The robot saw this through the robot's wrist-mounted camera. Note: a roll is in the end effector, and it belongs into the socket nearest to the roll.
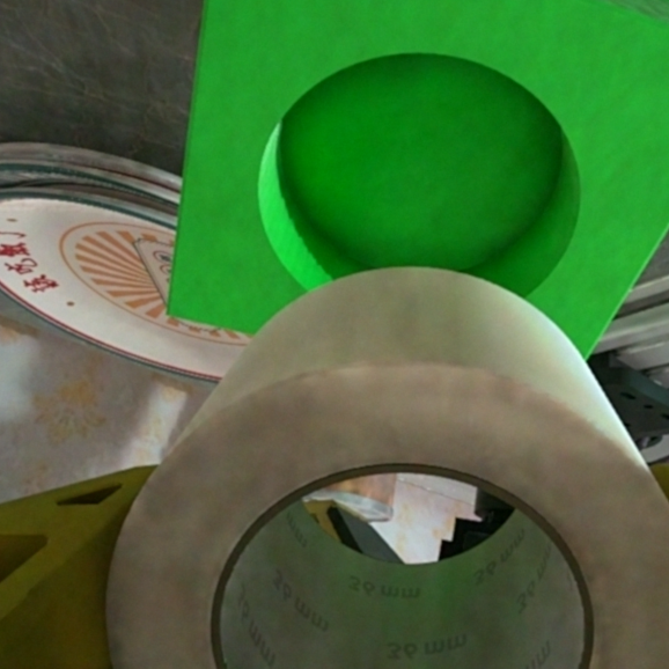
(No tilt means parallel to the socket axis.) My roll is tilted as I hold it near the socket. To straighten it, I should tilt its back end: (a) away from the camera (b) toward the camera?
a

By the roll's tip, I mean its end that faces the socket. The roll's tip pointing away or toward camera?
away

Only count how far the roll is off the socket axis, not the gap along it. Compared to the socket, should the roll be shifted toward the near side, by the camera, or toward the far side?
Toward the near side, 21 mm.

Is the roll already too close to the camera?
No

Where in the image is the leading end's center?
(410, 456)

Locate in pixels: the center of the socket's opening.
(419, 210)

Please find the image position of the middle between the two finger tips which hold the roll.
(408, 492)

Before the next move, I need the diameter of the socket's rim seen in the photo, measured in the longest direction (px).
322

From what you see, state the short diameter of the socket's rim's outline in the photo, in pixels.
276

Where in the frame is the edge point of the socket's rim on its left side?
(259, 204)

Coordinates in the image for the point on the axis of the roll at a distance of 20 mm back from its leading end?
(406, 537)

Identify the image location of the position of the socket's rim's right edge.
(578, 216)

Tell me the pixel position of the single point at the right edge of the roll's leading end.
(607, 463)

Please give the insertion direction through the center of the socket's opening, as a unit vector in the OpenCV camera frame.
[0.01, -0.54, 0.84]

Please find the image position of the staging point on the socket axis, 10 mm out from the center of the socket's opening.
(418, 236)

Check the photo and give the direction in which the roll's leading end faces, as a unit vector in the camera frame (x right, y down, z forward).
[0.00, -0.19, 0.98]

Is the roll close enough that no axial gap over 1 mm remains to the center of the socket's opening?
No

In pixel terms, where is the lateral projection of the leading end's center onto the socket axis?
(413, 366)

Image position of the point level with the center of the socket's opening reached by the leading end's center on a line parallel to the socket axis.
(416, 289)

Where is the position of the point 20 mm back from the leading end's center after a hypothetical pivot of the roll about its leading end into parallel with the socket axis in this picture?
(406, 576)
